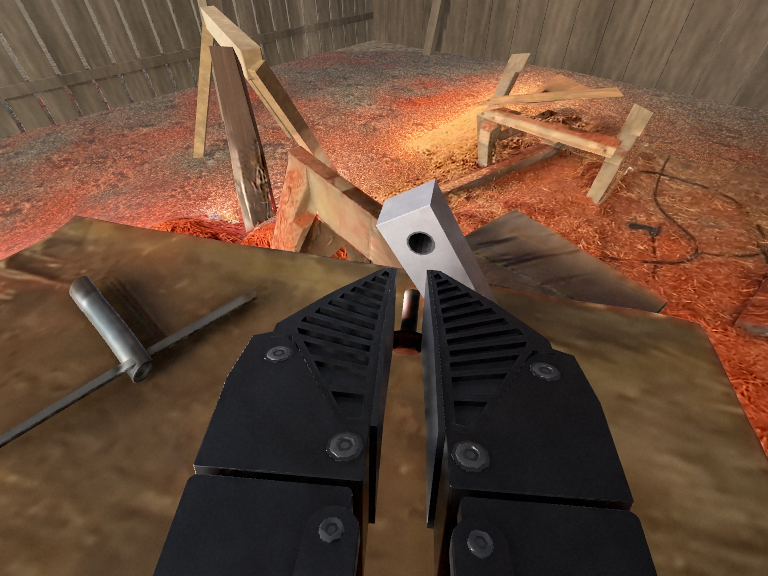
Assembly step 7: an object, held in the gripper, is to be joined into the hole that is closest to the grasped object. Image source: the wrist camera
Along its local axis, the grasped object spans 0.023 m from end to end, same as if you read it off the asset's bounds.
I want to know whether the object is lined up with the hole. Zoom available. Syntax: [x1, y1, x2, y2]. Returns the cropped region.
[330, 160, 550, 380]
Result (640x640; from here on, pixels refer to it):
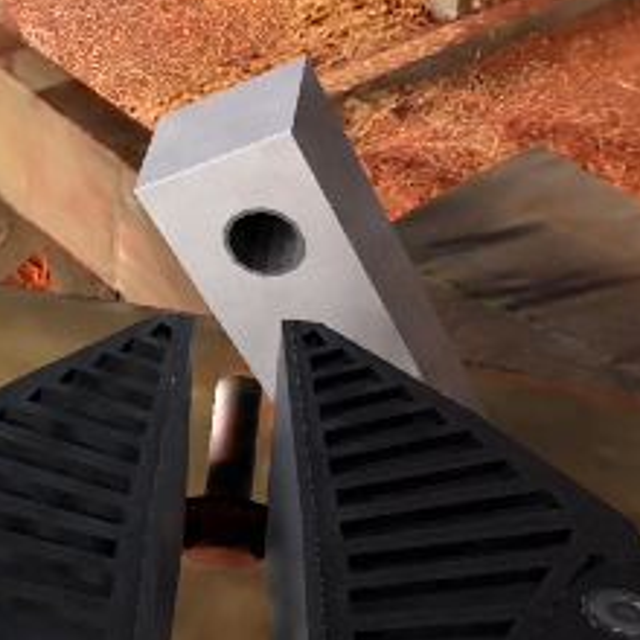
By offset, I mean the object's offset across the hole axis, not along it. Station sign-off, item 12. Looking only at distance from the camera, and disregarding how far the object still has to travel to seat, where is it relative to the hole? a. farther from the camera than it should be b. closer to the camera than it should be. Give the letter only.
a
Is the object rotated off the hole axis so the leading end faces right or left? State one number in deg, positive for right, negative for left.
-6
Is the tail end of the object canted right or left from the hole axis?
Right
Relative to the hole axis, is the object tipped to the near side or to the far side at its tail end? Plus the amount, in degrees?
19 deg to the far side
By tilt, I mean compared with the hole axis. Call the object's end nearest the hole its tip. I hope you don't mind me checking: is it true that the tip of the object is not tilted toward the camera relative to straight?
No
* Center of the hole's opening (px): (264, 243)
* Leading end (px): (240, 383)
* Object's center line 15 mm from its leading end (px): (231, 497)
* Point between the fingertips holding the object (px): (230, 433)
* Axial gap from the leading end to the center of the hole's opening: 18.0 mm
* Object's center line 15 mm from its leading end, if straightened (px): (222, 474)
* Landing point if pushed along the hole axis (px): (258, 291)
